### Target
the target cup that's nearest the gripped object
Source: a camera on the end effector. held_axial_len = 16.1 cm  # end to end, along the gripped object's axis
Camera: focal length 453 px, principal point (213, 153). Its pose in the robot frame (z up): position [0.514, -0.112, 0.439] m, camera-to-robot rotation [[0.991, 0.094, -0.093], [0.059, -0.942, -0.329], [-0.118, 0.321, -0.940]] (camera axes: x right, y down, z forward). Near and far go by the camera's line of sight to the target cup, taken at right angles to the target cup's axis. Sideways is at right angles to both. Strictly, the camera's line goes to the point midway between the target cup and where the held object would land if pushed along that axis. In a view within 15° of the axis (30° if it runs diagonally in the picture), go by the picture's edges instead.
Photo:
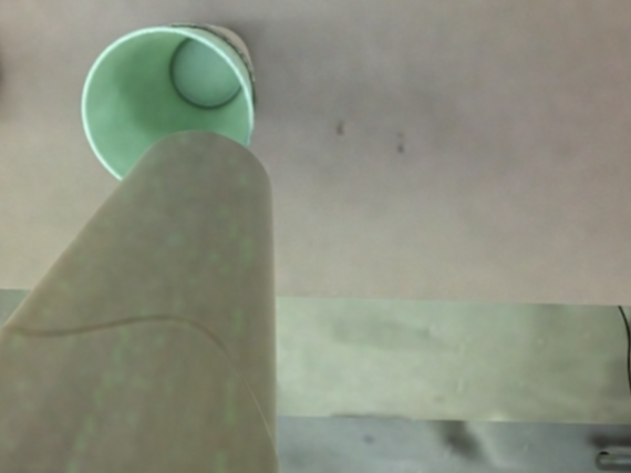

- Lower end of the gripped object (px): (203, 191)
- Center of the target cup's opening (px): (165, 118)
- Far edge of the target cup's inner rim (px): (130, 183)
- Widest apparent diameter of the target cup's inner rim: 167 px
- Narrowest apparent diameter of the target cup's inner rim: 156 px
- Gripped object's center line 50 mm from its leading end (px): (177, 265)
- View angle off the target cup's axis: 19°
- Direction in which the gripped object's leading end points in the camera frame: [0.17, -0.48, 0.86]
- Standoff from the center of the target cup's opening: 23.9 mm
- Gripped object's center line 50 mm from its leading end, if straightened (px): (184, 245)
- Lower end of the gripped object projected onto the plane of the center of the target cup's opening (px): (209, 173)
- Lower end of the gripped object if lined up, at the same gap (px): (153, 131)

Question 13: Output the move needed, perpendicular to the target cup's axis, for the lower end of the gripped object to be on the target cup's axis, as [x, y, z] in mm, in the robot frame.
[-24.3, 27.7, 0.0]

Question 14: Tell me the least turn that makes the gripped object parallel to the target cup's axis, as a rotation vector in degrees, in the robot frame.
[-11, 3, 0]

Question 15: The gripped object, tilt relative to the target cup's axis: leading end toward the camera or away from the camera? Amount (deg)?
Toward, 11°

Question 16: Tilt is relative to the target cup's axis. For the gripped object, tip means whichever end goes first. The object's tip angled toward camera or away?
toward

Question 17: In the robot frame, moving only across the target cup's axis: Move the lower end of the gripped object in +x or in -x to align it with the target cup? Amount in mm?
-x, 24.3 mm

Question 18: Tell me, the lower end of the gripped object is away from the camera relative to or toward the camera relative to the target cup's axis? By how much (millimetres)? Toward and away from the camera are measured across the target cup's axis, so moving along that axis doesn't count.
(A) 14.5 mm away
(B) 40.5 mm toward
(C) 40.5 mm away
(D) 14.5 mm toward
A

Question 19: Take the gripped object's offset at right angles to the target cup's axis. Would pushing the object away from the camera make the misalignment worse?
Yes

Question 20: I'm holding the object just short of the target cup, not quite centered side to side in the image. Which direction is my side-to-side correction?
Leftward.

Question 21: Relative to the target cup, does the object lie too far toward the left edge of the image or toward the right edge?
It lies too far toward the right edge.

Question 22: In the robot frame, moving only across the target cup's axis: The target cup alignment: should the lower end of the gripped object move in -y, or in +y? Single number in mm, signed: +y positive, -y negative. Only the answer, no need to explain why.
27.7
